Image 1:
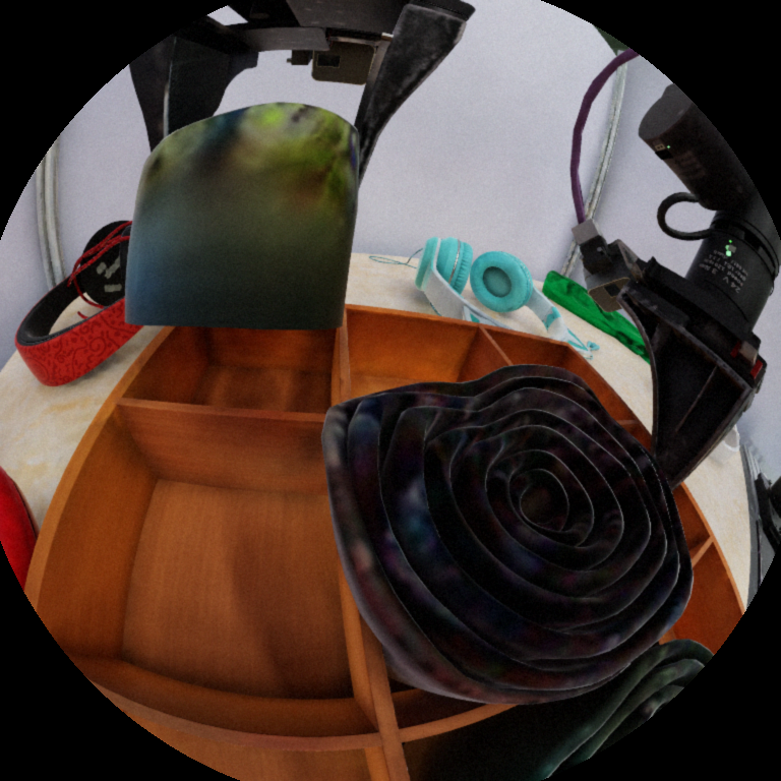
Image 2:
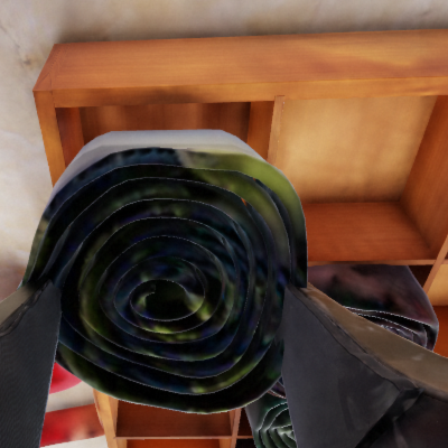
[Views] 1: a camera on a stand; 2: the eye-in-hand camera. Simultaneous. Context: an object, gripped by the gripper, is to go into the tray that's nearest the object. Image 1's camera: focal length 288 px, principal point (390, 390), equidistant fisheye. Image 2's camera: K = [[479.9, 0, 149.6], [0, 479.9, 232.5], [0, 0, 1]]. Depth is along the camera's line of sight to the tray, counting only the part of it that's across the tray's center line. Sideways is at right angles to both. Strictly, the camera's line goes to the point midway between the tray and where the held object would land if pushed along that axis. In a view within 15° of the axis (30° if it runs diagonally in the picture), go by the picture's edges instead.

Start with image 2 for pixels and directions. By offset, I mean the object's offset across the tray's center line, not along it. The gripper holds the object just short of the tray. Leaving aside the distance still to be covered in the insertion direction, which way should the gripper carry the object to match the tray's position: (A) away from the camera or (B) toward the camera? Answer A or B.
B
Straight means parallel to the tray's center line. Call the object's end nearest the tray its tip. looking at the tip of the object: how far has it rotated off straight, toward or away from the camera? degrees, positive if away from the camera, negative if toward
+20°
